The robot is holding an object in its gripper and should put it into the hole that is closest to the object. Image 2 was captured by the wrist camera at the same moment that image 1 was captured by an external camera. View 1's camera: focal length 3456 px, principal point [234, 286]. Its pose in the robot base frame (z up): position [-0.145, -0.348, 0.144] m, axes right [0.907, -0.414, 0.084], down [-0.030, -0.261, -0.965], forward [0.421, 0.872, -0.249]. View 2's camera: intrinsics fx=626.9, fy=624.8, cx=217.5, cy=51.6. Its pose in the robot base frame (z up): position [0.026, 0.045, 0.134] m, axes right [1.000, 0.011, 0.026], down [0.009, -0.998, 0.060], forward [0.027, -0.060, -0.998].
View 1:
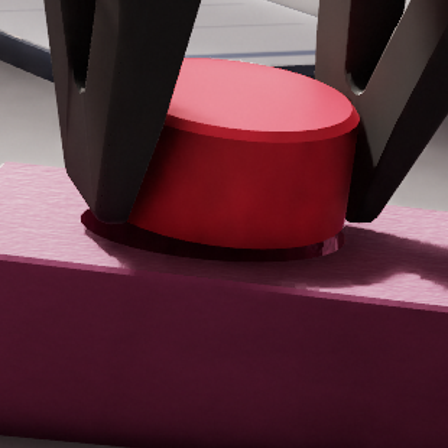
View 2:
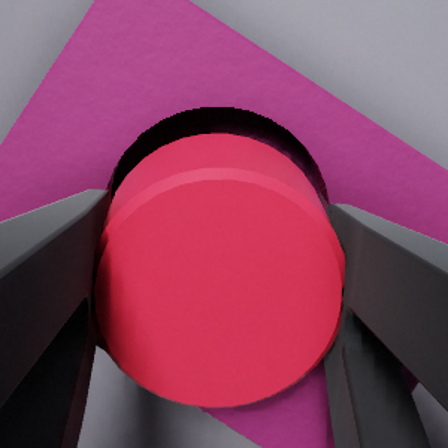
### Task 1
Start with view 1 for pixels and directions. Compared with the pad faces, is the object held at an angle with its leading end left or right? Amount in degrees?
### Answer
0 deg

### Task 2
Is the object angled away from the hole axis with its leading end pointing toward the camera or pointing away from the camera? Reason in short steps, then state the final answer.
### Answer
Leading end at [220, 205]
10 mm back along its center line: [230, 125]
If it were straight, that would be at [227, 123]
The difference has a component of 1.6 px toward the camera
At about 1.72 px/mm, that's 1.6 / 1.72 = 0.9 mm
Its tail end leans asin(0.9 / 10) = 5° that way, so its leading end points away from the camera
Answer: away

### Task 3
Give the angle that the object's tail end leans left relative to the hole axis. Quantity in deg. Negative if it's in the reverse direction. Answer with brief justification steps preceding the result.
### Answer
Leading end at [220, 205]
10 mm back along its center line: [230, 125]
If it were straight, that would be at [227, 123]
The difference has a component of 3.8 px right
At about 8.43 px/mm, that's 3.8 / 8.43 = 0.5 mm
Its tail end leans asin(0.5 / 10) = 3° that way, so its leading end points left
Answer: -3
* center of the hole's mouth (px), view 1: [213, 228]
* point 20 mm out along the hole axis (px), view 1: [227, 64]
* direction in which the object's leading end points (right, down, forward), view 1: [-0.13, 0.93, 0.34]
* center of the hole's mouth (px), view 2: [216, 219]
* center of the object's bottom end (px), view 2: [215, 240]
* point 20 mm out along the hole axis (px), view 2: [221, 279]
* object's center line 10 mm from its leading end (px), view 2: [217, 278]
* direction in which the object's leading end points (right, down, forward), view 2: [-0.03, -0.16, 0.99]
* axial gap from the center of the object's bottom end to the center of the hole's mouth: 3.3 mm
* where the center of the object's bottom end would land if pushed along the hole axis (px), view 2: [215, 231]
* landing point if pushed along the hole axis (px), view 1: [217, 231]
